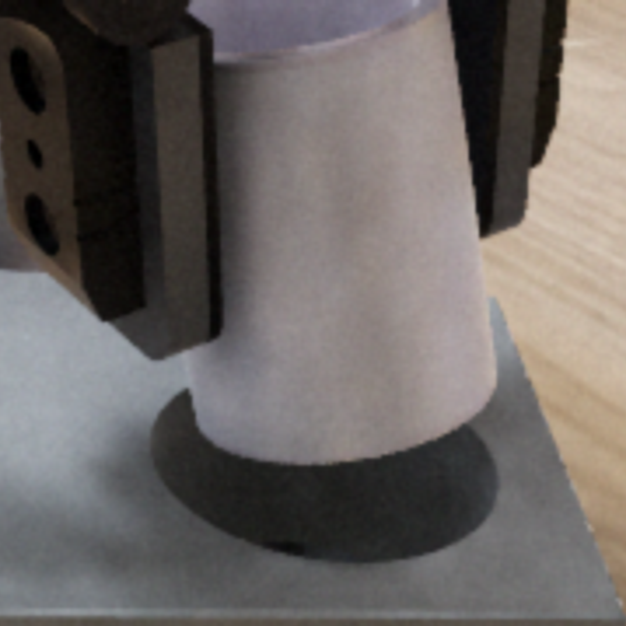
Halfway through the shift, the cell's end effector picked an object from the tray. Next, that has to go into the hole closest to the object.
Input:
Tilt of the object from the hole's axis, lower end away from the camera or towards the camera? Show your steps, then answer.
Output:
If it were straight, the object would be seen about 58° from end-on
It's seen about 66° from end-on
Its top leans 66 - 58 = 8° away from the camera, so its lower end points towards the camera
Final answer: Towards
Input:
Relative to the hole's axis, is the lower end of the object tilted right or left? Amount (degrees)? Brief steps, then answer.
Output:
Lower end at x=347, y=398
30 mm back along its center line: x=304, y=140
If it were straight, that would be at x=385, y=157
The difference has a component of 83.6 px left
At about 9.62 px/mm, that's 83.6 / 9.62 = 8.7 mm
Its top leans asin(8.7 / 30) = 17° that way, so its lower end points right
Final answer: Right, 17°
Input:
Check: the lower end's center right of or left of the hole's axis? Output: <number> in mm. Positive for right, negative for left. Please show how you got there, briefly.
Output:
Lower end at x=347, y=398, hole at x=327, y=458
Gap along the axis ≈ 7.2 mm
Pushed straight in, it lands at x=339, y=451
Its miss has a component of 11.1 px right
Scale that way ≈ 8.86 px/mm
Offset = 11.1 / 8.86 = 1.3 mm
Final answer: 1.3
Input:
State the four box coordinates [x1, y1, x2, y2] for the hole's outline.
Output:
[150, 365, 498, 562]
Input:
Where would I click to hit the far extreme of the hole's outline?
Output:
x=341, y=369
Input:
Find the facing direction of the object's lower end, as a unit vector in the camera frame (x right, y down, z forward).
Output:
[0.09, 0.85, 0.52]
